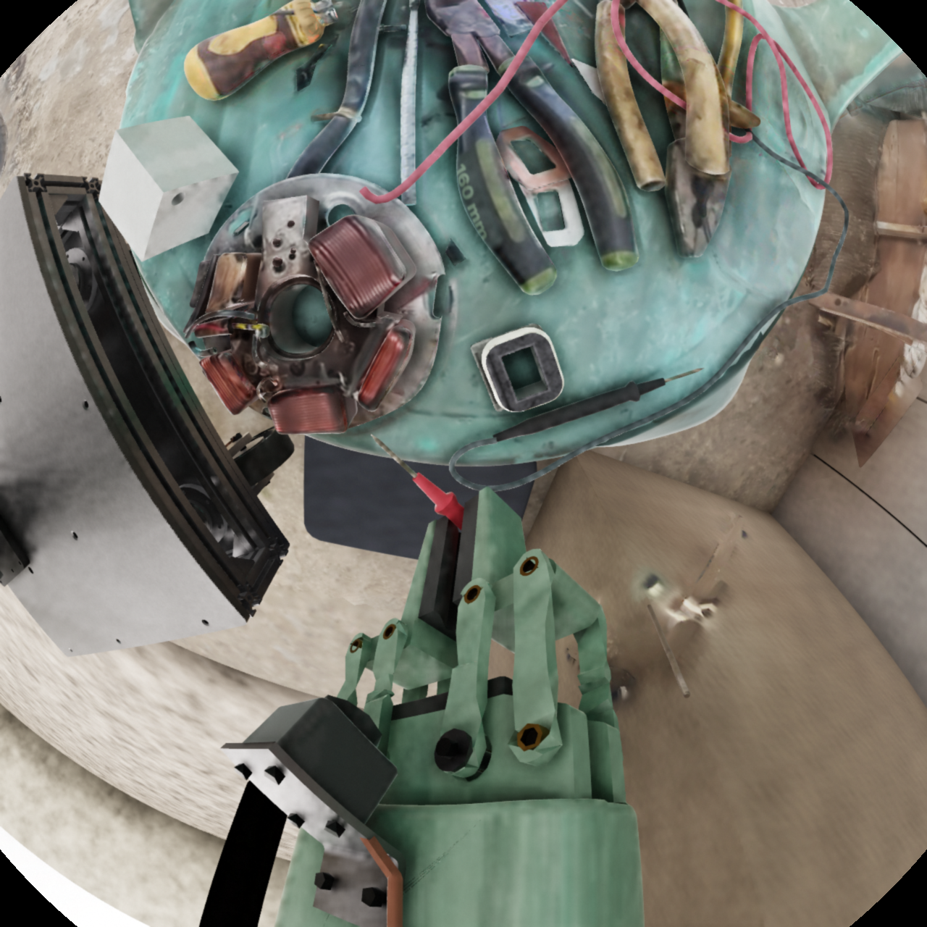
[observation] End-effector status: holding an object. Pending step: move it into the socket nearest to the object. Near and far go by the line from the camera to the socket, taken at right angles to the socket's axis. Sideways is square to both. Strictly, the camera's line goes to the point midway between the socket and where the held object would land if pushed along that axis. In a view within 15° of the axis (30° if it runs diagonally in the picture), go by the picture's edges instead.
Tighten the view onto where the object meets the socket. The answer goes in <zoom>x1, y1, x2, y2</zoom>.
<zoom>0, 90, 520, 610</zoom>
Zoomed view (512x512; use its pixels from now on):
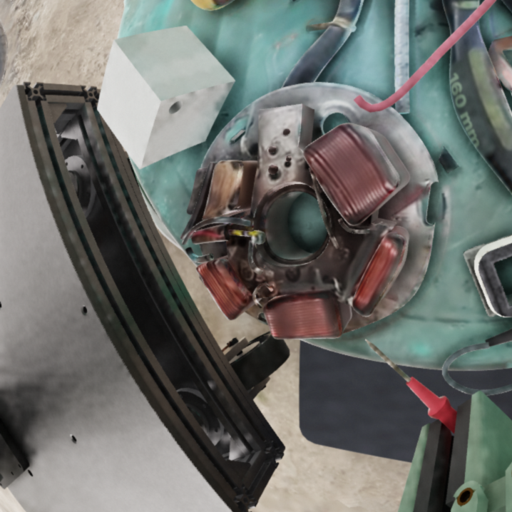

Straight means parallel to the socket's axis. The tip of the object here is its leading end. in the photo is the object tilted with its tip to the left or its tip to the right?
left
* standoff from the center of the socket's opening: 126.5 mm
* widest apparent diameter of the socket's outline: 17 px
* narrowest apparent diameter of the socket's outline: 8 px
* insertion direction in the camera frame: [-0.61, -0.71, -0.34]

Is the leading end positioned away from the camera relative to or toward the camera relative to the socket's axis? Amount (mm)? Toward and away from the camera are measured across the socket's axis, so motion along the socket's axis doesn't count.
6.9 mm toward

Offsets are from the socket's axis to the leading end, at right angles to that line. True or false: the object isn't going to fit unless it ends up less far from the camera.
False
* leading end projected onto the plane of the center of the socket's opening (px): (165, 104)

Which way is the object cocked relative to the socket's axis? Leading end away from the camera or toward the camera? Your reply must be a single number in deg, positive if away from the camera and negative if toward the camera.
0
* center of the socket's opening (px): (175, 107)
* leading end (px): (364, 338)
